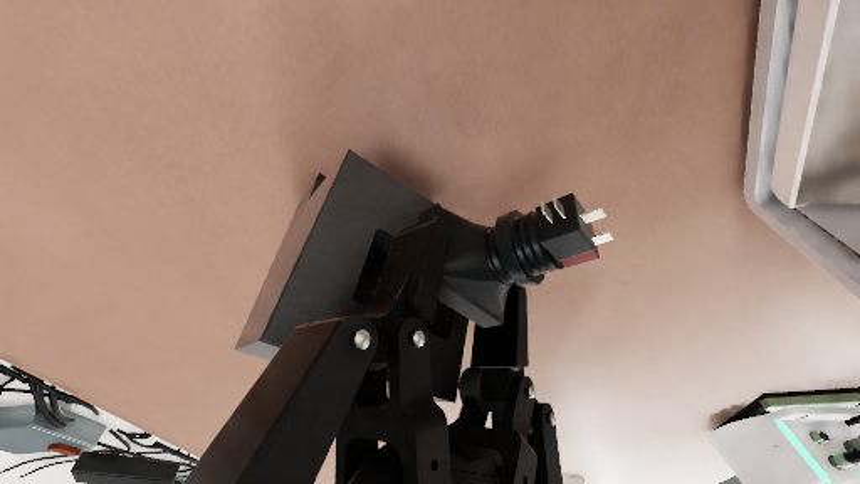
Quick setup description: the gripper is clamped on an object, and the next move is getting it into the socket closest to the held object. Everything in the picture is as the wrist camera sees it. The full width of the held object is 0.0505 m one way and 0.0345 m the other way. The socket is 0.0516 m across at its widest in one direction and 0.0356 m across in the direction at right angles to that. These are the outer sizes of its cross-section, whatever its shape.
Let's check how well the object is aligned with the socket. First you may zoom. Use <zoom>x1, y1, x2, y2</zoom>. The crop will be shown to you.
<zoom>310, 124, 670, 484</zoom>
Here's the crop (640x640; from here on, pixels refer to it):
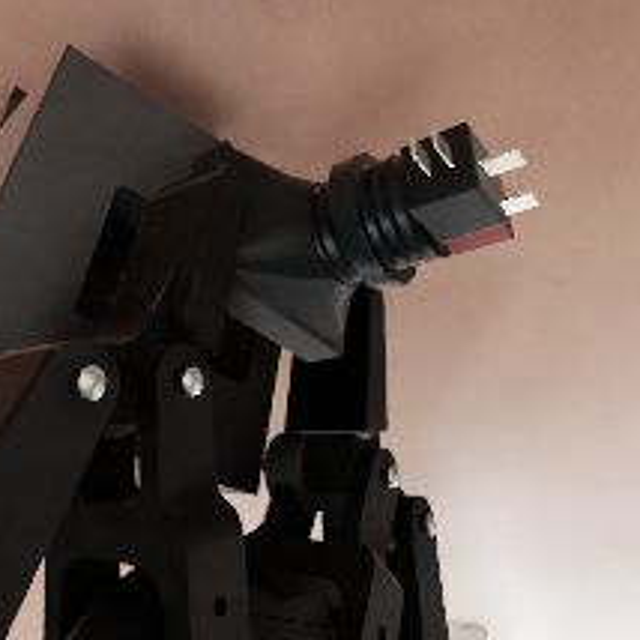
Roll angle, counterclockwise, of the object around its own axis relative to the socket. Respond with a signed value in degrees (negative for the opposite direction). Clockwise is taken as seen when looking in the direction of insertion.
0.8
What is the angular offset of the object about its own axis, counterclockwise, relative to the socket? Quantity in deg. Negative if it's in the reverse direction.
0.8
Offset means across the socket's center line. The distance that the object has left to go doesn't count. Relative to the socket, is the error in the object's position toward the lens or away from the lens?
Away from the lens
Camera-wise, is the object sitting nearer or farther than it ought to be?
farther
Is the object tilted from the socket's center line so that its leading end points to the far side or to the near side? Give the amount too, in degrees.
13.7° to the near side
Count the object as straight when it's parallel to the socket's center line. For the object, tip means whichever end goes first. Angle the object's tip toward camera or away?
away
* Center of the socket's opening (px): (183, 285)
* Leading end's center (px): (250, 262)
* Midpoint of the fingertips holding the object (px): (278, 234)
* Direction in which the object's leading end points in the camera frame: [-0.75, 0.32, 0.58]
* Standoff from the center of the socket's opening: 17.6 mm
